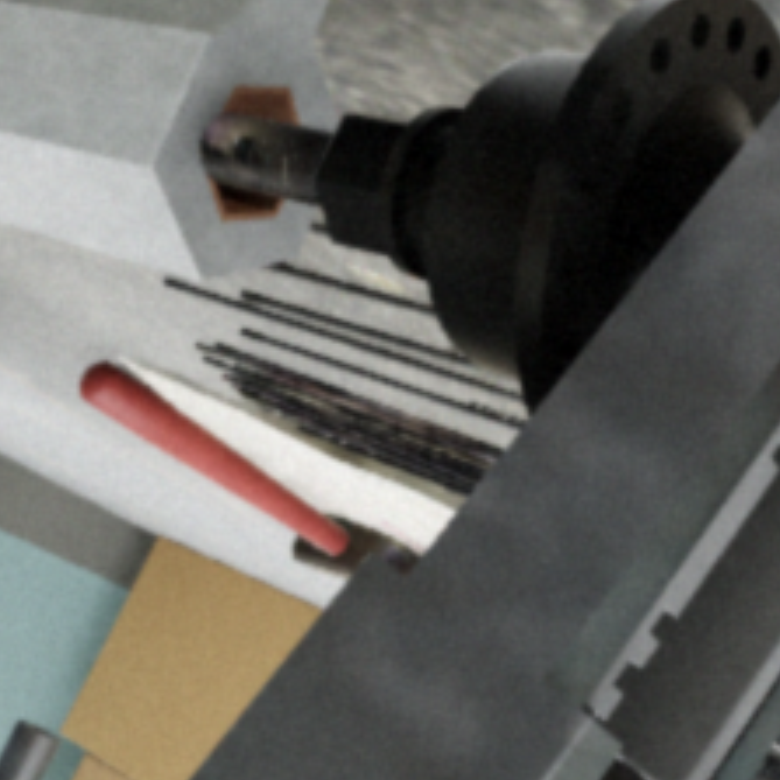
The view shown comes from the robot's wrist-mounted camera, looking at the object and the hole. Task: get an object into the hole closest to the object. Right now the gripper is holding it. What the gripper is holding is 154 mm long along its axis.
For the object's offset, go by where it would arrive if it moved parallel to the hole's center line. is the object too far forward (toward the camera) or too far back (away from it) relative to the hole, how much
too far forward, 7.1 mm

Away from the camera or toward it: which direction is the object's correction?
Away from the camera.

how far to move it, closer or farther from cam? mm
farther, 7.1 mm
